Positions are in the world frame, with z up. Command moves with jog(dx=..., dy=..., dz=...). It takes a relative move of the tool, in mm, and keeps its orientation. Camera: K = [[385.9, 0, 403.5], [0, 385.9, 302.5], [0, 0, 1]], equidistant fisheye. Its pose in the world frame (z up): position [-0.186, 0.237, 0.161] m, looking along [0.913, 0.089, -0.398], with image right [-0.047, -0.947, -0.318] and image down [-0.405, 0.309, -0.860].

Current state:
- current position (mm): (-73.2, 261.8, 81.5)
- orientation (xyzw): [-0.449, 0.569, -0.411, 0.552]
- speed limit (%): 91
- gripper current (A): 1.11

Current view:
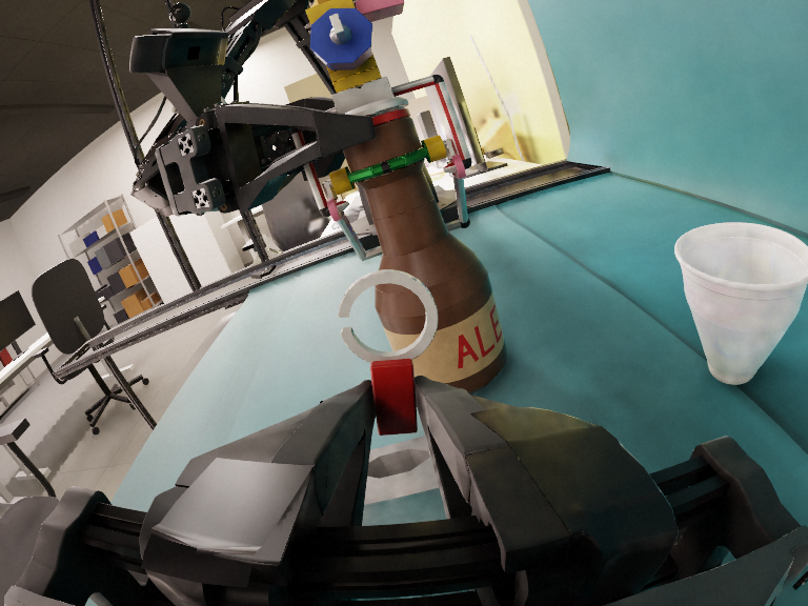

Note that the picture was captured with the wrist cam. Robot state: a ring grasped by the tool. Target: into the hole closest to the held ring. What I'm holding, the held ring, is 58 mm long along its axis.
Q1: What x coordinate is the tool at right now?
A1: -73.2 mm
